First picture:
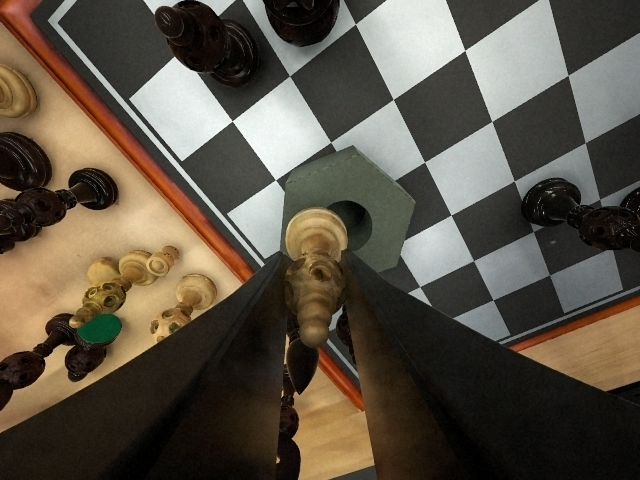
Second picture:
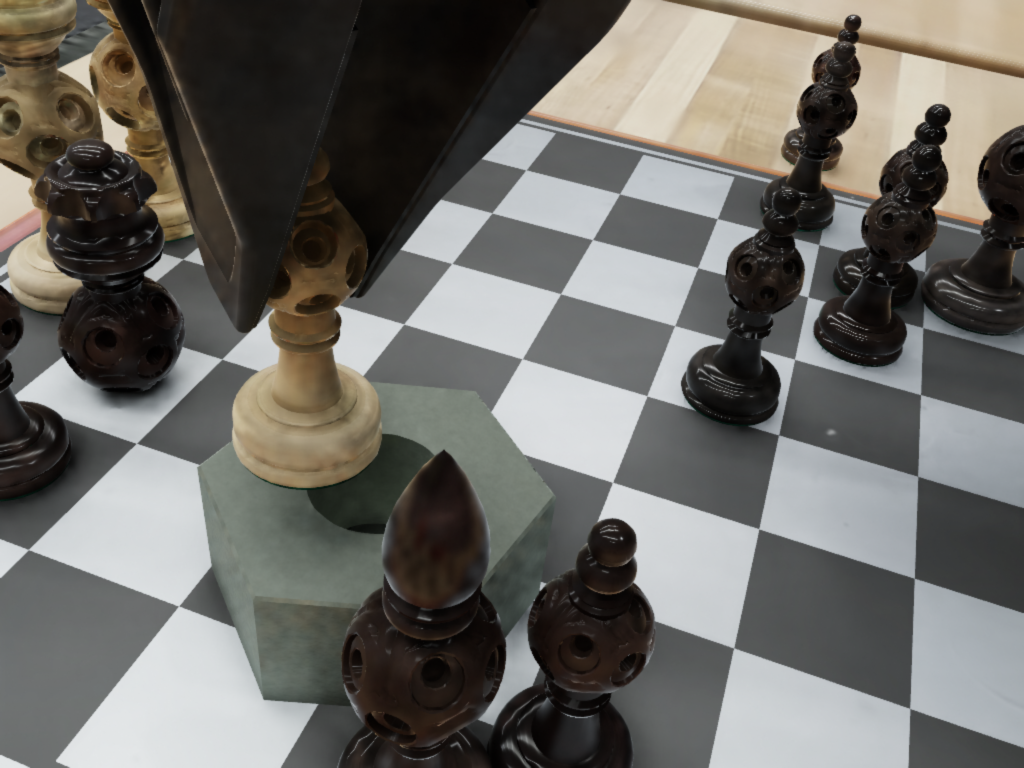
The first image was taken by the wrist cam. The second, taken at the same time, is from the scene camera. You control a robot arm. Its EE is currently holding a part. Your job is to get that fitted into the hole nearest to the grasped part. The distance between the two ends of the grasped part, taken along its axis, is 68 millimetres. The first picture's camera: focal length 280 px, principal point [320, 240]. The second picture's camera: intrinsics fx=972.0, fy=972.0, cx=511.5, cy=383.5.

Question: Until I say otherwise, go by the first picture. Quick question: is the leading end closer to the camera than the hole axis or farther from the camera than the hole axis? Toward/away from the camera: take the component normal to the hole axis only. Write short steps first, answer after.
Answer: The first picture: leading end at [317, 235], hole at [344, 228]
The second picture: leading end at [309, 439], hole at [378, 480]
Let g be the gap along the axis, d the offset away from the first picture's camera, and s the offset to the right in the first picture
s ≈ -13.7 mm
In the first picture it looks 1.2 mm out along the axis: 0.4 g + 0.91 d + 0.11 s = 1.2
In the second picture it looks 7.8 mm out along the axis: 0.7 g - 0.58 d + 0.41 s = 7.8
Solving: g = 15.9 mm, d = -4.0 mm
So: Closer
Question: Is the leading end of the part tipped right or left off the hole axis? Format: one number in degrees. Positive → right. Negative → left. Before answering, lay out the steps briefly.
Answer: Leading end at [317, 235]
50 mm back along its center line: [314, 302]
If it were straight, that would be at [312, 302]
The difference has a component of 1.5 px right
At about 3.27 px/mm, that's 1.5 / 3.27 = 0.5 mm
Its rear end leans asin(0.5 / 50) = 1° that way, so its leading end points left
So: -1
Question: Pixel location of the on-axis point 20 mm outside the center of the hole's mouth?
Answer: [347, 245]
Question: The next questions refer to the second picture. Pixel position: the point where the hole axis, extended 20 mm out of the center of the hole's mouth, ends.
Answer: [379, 409]
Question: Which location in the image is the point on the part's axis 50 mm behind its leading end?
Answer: [301, 212]
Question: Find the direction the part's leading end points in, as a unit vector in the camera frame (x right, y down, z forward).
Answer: [-0.10, 0.77, 0.62]
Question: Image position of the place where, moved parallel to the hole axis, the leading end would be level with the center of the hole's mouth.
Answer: [311, 496]
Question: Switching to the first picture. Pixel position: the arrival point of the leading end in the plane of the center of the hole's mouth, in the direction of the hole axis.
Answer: [318, 222]
